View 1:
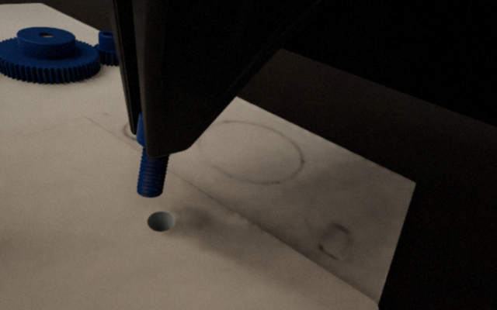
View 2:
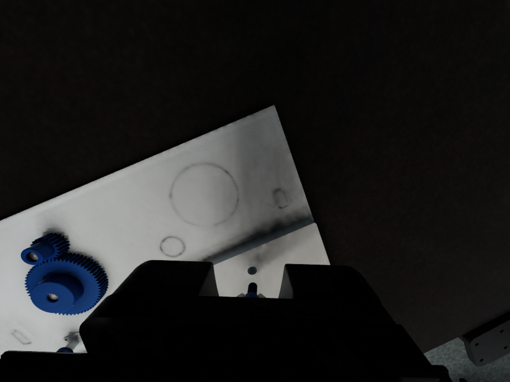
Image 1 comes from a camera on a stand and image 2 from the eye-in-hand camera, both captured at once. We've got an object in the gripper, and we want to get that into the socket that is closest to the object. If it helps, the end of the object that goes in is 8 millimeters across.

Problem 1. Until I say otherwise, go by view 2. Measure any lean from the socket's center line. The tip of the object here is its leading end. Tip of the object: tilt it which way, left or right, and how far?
8° to the left
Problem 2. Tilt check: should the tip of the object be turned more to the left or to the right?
left
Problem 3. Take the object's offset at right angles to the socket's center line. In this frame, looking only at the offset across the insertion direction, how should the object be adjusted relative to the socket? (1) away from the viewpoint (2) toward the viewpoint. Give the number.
2
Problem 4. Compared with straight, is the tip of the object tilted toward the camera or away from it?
The tip is tilted 11° away from the camera.
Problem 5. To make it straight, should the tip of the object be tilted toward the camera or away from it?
The tip should be tilted 11° toward the camera.
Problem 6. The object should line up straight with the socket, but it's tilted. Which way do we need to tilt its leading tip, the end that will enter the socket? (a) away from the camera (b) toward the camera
b
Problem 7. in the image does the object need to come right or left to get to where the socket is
right
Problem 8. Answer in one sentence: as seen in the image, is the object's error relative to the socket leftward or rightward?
Its error is leftward.
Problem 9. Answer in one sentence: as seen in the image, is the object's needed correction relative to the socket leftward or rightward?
Its needed correction is rightward.
